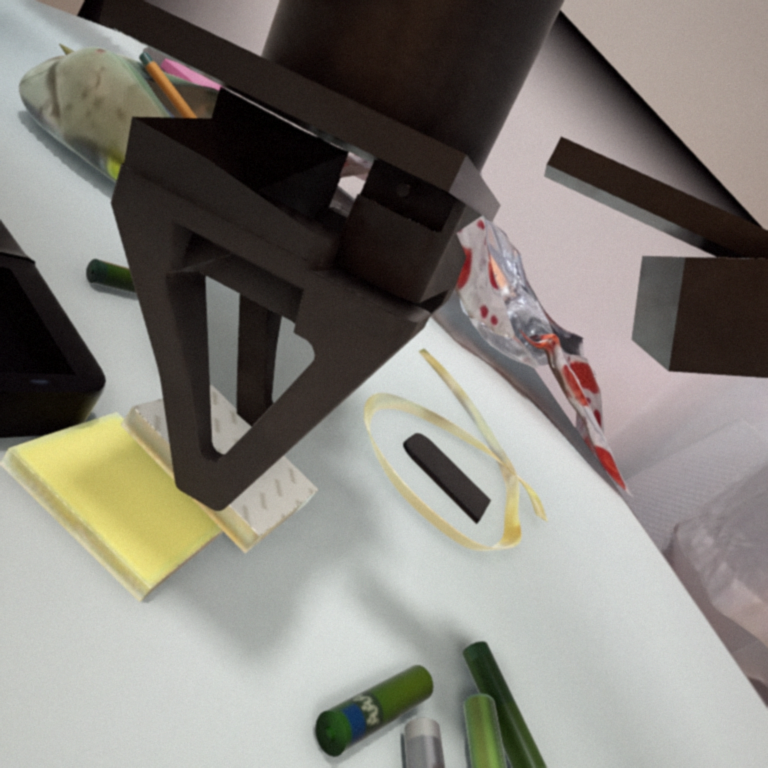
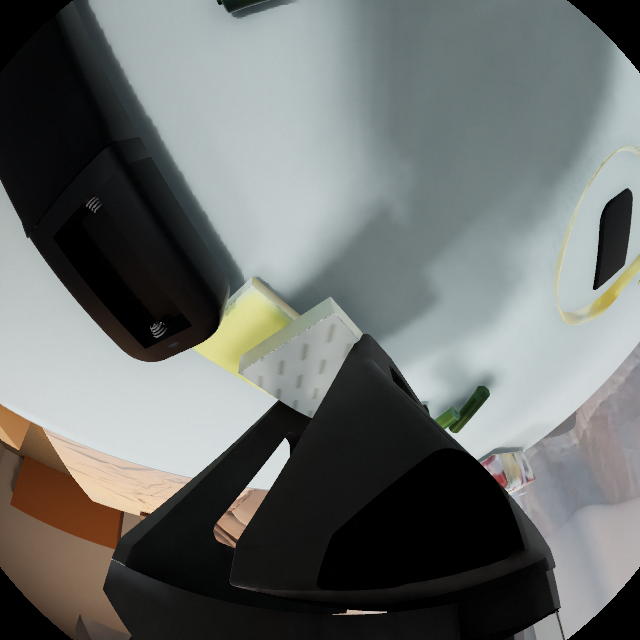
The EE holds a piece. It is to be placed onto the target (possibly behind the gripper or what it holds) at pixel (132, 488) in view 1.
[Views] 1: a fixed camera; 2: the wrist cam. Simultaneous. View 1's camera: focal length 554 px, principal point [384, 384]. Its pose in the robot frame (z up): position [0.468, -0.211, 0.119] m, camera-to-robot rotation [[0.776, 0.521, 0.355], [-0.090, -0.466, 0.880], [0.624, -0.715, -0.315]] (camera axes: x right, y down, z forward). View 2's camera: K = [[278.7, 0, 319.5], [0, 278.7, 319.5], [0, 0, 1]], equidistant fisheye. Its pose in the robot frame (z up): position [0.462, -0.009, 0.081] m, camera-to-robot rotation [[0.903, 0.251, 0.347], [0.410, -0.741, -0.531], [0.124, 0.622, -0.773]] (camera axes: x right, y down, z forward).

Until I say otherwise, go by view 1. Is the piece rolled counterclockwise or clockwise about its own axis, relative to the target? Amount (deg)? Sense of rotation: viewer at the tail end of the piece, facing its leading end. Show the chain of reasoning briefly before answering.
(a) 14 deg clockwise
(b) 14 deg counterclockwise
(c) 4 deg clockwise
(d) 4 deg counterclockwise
Across its leading end, its midline runs from [164, 411] to [278, 526]
Matched to the target, that would run from [160, 413] to [280, 524]
So it's rolled about 4° clockwise
Answer: c
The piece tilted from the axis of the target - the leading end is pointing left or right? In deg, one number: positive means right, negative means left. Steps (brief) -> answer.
Leading end at [220, 468]
10 mm back along its center line: [237, 445]
If it were straight, that would be at [238, 445]
The difference has a component of 0.5 px left
At about 3.42 px/mm, that's 0.5 / 3.42 = 0.1 mm
Its tail end leans asin(0.1 / 10) = 1° that way, so its leading end points right
Answer: 1
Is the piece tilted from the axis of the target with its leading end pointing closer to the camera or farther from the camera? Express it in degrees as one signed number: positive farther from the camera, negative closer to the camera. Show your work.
Leading end at [220, 468]
10 mm back along its center line: [237, 445]
If it were straight, that would be at [238, 445]
The difference has a component of 0.2 px closer to the camera
At about 1.87 px/mm, that's 0.2 / 1.87 = 0.1 mm
Its tail end leans asin(0.1 / 10) = 1° that way, so its leading end points farther from the camera
Answer: 1
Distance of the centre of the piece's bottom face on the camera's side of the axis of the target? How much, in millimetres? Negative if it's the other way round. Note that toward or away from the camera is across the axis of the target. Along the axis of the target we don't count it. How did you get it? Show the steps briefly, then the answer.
View 1: leading end at [220, 468], target at [132, 488]
View 2: leading end at [328, 369], target at [268, 354]
Let g be the gap along the axis, d the offset away from view 1's camera, and s the offset to the right in view 1
s ≈ 16.4 mm
In view 1 it looks 17.4 mm out along the axis: 0.75 g + 0.66 d - 0.04 s = 17.4
In view 2 it looks 4.8 mm out along the axis: 0.71 g - 0.62 d + 0.32 s = 4.8
Solving: g = 11.7 mm, d = 14.1 mm
Answer: -14.1
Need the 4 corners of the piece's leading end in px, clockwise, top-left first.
[119, 425], [200, 400], [305, 504], [244, 554]
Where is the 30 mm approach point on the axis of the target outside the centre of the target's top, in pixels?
[187, 413]
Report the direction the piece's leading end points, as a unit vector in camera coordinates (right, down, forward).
[-0.61, 0.72, 0.33]
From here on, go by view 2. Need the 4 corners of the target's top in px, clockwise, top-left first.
[188, 347], [252, 285], [345, 360], [279, 400]
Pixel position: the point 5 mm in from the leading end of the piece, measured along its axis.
[330, 380]
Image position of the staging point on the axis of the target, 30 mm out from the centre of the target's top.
[267, 423]
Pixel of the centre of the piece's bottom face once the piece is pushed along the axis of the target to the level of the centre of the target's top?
[323, 346]
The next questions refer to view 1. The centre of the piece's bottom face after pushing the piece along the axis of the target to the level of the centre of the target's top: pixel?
[199, 493]
